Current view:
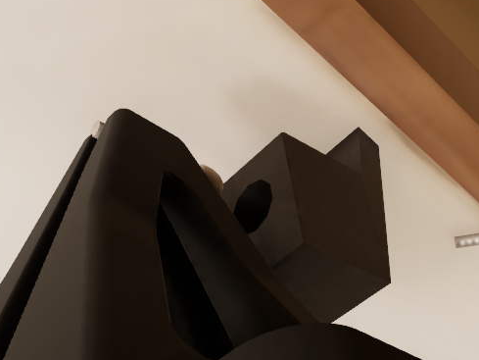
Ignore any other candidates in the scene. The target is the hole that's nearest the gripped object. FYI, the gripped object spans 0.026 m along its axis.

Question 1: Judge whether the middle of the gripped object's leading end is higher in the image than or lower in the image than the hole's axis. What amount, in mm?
0.1 mm higher
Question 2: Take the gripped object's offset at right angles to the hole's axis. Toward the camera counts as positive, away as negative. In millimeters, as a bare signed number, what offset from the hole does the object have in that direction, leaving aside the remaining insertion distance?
-2.9
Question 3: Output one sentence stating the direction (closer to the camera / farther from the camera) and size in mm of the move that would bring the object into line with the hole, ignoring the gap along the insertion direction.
Move it 2.9 mm closer to the camera.
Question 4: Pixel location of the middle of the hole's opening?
(252, 207)
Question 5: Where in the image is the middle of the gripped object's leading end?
(216, 190)
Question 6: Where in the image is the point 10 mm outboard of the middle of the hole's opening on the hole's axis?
(209, 187)
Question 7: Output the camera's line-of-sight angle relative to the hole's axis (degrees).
56
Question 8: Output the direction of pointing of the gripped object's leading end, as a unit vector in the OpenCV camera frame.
[0.75, 0.38, 0.55]
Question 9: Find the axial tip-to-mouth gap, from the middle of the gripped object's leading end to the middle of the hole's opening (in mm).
6.7
